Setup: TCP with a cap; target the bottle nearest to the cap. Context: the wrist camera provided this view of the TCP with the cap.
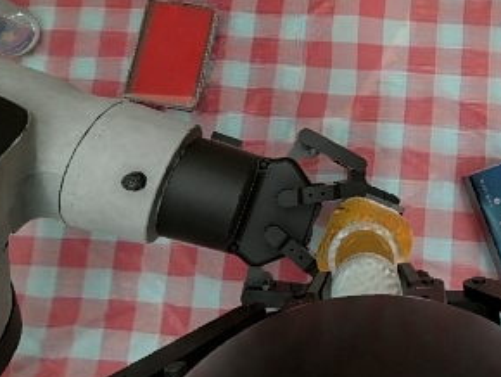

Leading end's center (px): (366, 286)
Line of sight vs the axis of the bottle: 11.8°
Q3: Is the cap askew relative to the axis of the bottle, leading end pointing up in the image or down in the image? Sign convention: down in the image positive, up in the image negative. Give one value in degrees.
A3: -4.7
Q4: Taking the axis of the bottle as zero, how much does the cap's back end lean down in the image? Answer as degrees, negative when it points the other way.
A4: +4.7
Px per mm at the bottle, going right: 1.9
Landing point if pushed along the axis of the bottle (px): (366, 285)
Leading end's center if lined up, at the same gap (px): (364, 264)
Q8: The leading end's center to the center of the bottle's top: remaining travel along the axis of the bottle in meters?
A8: Can't tell exactly when looking along the axis: about 0.000 to 0.006 m. A look from the side would help.
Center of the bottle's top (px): (364, 263)
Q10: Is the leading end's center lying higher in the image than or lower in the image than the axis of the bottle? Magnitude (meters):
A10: Lower, 0.011 m
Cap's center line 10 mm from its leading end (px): (366, 293)
